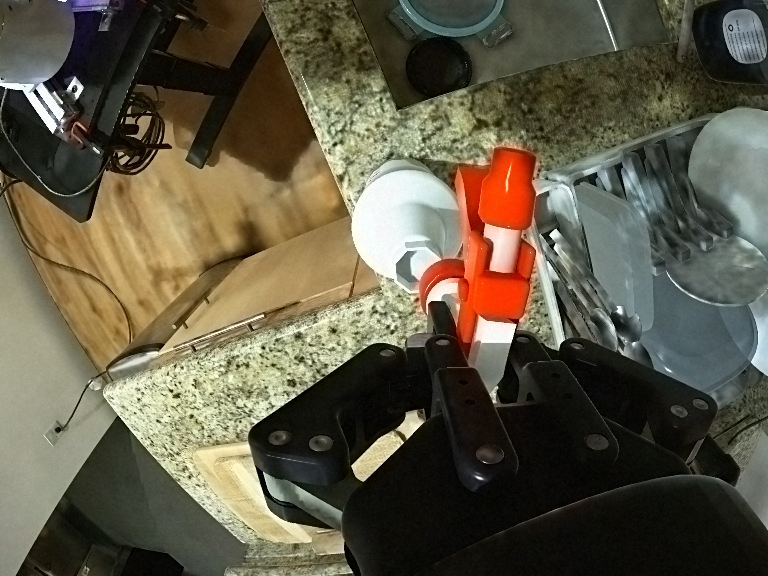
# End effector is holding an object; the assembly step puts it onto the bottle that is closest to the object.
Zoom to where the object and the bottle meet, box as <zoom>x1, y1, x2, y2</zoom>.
<zoom>330, 200, 530, 400</zoom>
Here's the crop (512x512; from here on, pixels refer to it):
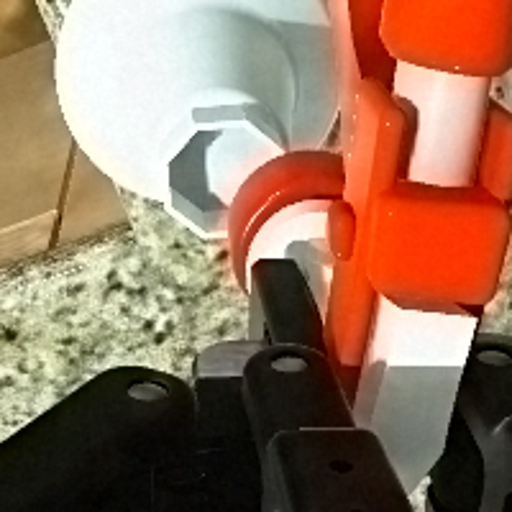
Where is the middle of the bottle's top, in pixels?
[224, 180]
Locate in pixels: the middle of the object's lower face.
[306, 224]
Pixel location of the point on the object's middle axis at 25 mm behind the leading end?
[325, 281]
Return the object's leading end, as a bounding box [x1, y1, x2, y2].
[226, 149, 384, 294]
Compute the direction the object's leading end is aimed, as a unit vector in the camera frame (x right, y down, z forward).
[0.01, -0.42, 0.91]
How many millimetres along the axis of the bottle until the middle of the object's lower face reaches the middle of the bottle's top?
5.1 mm
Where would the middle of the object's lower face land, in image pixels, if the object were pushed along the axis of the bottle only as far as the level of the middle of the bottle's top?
[302, 214]
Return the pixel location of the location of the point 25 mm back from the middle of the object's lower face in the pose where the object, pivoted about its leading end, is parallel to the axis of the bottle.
[326, 280]
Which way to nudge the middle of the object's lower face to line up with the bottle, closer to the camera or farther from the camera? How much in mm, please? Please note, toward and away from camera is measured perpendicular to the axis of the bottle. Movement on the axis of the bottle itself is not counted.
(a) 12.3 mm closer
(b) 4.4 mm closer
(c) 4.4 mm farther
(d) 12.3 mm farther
a
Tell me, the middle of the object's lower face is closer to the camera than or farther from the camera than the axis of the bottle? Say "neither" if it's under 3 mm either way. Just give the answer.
farther
